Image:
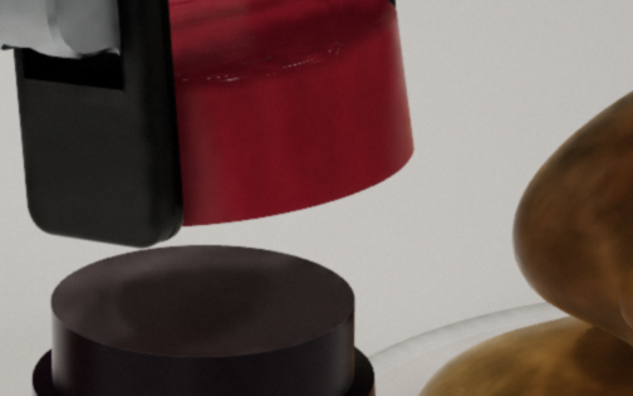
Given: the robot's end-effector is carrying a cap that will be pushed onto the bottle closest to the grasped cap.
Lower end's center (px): x=233, y=172
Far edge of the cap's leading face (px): x=233, y=127
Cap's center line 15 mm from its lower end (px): x=218, y=66
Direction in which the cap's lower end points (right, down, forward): [0.13, 0.96, 0.24]
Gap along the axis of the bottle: 19.3 mm
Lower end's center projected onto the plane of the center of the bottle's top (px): x=233, y=305
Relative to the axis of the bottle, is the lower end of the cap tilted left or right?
Right
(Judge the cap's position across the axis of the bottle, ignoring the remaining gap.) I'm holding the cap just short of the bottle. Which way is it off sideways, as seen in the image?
Right.
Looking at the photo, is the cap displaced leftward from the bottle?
No
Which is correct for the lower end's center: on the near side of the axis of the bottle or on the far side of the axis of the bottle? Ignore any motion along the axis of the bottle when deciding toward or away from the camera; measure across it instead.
Near side
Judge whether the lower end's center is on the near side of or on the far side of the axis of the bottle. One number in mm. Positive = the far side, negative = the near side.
-2.7
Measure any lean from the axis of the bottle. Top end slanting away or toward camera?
away
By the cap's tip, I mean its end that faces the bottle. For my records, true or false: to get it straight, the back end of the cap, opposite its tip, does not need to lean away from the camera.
True
